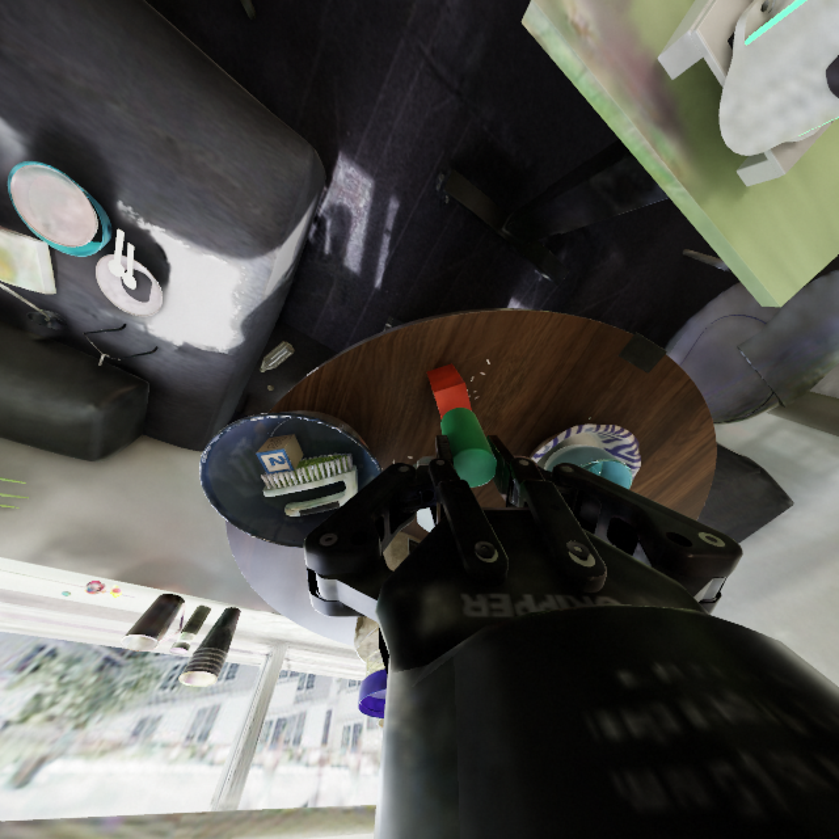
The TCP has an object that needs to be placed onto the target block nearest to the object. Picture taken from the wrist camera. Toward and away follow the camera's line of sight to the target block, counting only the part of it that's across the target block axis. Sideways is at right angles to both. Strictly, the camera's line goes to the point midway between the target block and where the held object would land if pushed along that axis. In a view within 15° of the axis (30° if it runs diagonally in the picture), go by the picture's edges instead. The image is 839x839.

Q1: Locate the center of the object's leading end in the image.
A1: (458, 423)
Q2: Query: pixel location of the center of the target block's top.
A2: (453, 402)
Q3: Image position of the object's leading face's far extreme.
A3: (465, 437)
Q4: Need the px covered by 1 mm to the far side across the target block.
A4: 1.0
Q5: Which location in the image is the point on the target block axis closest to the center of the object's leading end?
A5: (460, 416)
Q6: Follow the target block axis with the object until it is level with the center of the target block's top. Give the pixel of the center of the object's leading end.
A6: (452, 407)
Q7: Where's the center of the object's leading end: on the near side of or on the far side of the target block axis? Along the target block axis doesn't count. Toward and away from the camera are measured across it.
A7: Far side
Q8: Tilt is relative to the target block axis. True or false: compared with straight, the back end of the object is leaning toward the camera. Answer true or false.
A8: true
